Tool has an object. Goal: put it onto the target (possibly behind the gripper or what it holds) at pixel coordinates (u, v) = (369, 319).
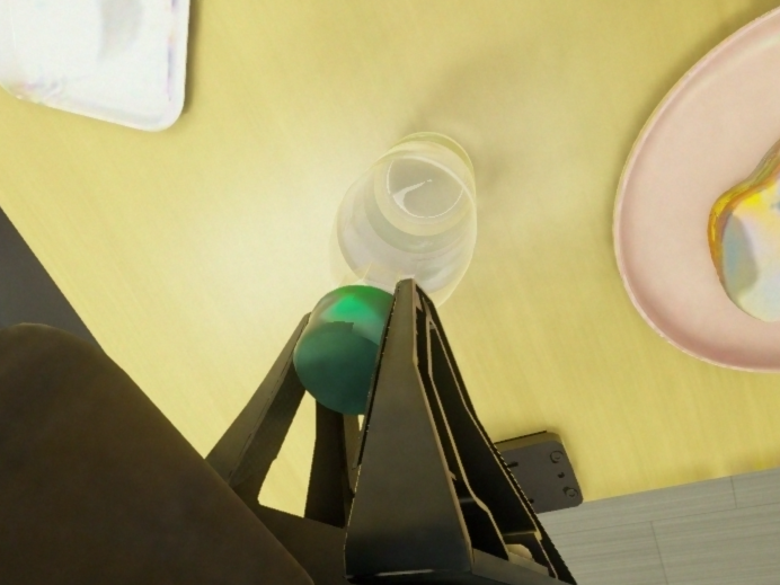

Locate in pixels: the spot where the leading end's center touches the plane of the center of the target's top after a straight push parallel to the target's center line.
(367, 326)

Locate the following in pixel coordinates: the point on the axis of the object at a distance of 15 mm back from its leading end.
(351, 367)

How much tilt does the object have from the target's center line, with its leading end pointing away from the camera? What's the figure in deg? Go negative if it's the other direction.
-8

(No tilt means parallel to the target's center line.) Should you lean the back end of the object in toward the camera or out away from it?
toward

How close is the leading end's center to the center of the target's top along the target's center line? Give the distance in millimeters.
5 mm

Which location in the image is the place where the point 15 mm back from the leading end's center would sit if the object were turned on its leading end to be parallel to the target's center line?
(353, 360)

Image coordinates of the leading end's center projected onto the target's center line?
(366, 327)

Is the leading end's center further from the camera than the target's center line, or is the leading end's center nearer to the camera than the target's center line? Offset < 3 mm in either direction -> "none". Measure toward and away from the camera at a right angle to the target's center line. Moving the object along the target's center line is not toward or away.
none

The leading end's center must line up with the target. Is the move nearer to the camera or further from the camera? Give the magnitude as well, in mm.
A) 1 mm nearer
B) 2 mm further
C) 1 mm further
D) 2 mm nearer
D

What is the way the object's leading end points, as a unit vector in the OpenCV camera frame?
[0.22, -0.55, 0.80]
